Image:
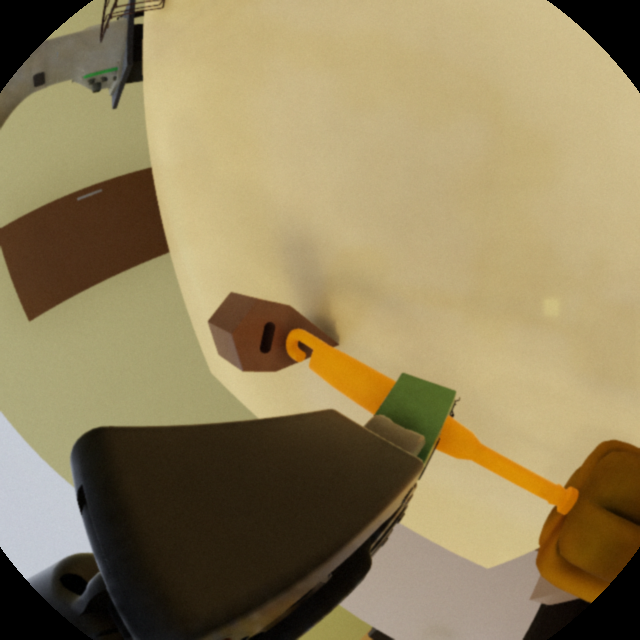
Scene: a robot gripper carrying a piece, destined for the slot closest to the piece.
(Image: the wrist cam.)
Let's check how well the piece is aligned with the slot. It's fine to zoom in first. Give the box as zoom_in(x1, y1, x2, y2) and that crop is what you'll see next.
zoom_in(250, 280, 400, 430)
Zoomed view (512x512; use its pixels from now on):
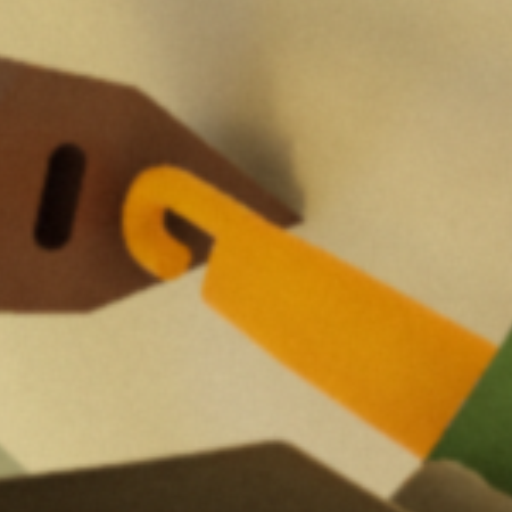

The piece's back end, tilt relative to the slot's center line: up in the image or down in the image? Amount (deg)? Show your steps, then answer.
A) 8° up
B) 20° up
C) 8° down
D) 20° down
Leading end at (134, 197)
50 mm back along its center line: (352, 337)
If it were straight, that would be at (379, 287)
The difference has a component of 55.8 px down in the image
At about 7.68 px/mm, that's 55.8 / 7.68 = 7.3 mm
Its back end leans asin(7.3 / 50) = 8° that way, so its leading end points up in the image
So: C

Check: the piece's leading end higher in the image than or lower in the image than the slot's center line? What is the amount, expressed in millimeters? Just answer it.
Higher, 4.4 mm

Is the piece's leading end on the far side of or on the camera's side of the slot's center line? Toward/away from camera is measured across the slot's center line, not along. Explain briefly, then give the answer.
Leading end at (134, 197), slot at (60, 197)
Gap along the axis ≈ 2.9 mm
Pushed straight in, it lands at (123, 193)
Its miss has a component of 56.9 px away from the camera
Scale that way ≈ 4.68 px/mm
Offset = 56.9 / 4.68 = 12.2 mm
So: Far side
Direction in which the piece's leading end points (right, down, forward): [-0.64, -0.32, 0.70]
